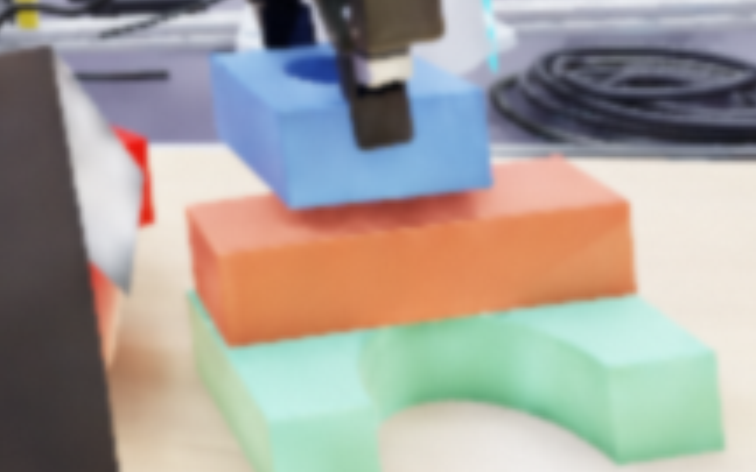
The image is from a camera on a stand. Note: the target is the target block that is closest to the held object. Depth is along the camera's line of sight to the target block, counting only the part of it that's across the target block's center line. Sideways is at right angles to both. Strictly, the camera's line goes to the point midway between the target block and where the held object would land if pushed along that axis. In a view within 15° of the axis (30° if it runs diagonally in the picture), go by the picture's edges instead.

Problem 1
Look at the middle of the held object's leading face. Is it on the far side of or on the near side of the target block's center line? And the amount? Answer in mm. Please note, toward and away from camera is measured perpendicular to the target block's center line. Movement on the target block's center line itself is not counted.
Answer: Hard to tell from this view: somewhere between 16.0 mm to the far side and 27.0 mm to the far side. A closer look or another angle would help.
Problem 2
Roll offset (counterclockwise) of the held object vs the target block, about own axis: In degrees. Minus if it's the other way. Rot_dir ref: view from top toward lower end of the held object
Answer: 0
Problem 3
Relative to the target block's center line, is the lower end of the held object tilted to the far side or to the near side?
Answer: Near side
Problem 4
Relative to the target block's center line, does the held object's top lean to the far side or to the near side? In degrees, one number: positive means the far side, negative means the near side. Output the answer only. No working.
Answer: 5
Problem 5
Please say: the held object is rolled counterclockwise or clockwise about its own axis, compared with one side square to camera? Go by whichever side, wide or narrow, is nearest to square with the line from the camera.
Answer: Counterclockwise
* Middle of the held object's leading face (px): (342, 160)
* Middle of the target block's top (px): (393, 200)
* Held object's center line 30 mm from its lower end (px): (334, 88)
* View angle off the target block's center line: 62°
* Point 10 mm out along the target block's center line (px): (391, 176)
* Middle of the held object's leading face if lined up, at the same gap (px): (392, 188)
